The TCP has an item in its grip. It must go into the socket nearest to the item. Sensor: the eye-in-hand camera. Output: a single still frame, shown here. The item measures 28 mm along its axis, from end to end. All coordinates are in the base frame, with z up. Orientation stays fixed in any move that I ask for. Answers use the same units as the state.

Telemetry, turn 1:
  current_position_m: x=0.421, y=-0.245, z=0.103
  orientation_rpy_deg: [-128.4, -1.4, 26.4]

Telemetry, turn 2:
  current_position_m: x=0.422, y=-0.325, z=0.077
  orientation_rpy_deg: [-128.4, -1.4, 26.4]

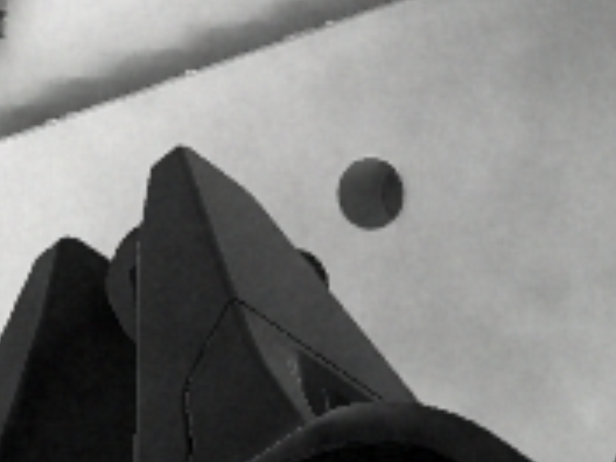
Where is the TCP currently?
x=0.422, y=-0.325, z=0.077
